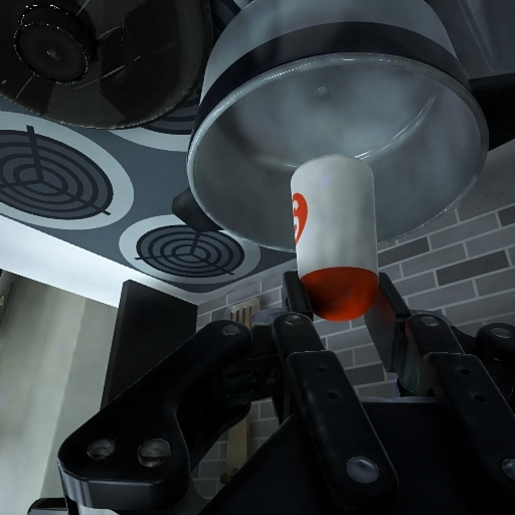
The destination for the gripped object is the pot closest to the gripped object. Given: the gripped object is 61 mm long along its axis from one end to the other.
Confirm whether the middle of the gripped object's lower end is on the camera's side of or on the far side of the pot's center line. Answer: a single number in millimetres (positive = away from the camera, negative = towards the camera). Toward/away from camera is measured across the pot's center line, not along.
-8.8
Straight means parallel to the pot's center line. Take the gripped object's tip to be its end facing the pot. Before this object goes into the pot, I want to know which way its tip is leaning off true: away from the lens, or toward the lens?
Toward the lens
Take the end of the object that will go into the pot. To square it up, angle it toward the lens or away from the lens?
Away from the lens
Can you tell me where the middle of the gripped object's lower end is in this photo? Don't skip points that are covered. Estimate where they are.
(331, 176)
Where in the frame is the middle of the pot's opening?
(331, 184)
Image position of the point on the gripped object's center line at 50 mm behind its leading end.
(338, 290)
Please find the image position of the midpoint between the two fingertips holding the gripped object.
(332, 293)
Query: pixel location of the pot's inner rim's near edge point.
(320, 68)
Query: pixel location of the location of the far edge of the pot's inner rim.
(337, 251)
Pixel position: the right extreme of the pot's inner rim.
(478, 167)
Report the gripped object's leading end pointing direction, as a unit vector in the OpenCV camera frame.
[0.01, -0.91, 0.40]
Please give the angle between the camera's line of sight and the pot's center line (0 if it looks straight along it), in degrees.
52°
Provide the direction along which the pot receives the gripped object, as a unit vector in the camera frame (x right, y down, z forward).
[0.01, -0.88, 0.48]
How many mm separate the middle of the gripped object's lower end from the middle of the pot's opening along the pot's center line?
2.5 mm
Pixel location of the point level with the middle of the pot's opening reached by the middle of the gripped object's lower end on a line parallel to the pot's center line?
(330, 171)
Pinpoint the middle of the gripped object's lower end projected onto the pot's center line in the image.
(331, 189)
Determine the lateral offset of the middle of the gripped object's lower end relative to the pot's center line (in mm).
8.8 mm
